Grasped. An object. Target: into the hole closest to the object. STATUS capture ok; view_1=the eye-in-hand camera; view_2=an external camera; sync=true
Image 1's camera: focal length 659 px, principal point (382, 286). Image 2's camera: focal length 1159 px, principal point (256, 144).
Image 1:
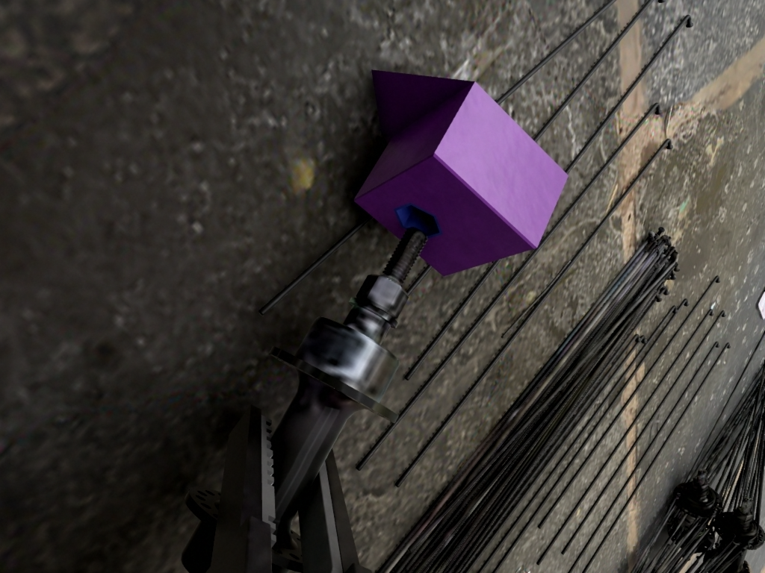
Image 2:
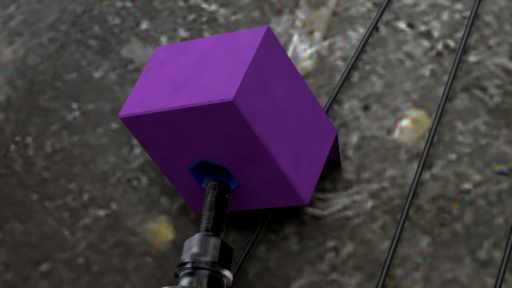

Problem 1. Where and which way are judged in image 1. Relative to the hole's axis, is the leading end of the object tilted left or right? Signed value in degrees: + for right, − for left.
0

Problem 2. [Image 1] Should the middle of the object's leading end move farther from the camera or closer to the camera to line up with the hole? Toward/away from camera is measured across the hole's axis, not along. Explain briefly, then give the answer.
Image 1: leading end at (418, 232), hole at (418, 221)
Image 2: leading end at (219, 184), hole at (213, 177)
Let g be the gap along the axis, d the offset away from image 1's camera, and s the offset to the right in image 1
s ≈ 1.7 mm
In image 1 it looks 2.8 mm out along the axis: 0.85 g + 0.53 d = 2.8
In image 2 it looks 2.4 mm across the axis (right is positive): 0.94 d + 0.35 s = 2.4
Solving: g = 2.1 mm, d = 1.9 mm
=> closer

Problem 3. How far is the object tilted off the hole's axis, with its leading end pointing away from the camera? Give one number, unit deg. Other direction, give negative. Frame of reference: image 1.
-15
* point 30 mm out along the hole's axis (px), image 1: (375, 298)
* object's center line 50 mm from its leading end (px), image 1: (340, 372)
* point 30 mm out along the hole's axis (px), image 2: (175, 257)
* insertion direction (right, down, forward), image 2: [0.33, -0.73, 0.60]
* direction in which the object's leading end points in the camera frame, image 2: [0.14, -0.86, 0.50]
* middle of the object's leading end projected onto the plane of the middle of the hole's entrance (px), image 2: (221, 179)
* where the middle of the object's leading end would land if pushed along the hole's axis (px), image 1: (421, 226)

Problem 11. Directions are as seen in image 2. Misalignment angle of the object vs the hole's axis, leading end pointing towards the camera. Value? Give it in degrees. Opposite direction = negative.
6

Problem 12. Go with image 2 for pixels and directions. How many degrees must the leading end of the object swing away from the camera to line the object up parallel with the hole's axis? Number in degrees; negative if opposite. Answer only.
6
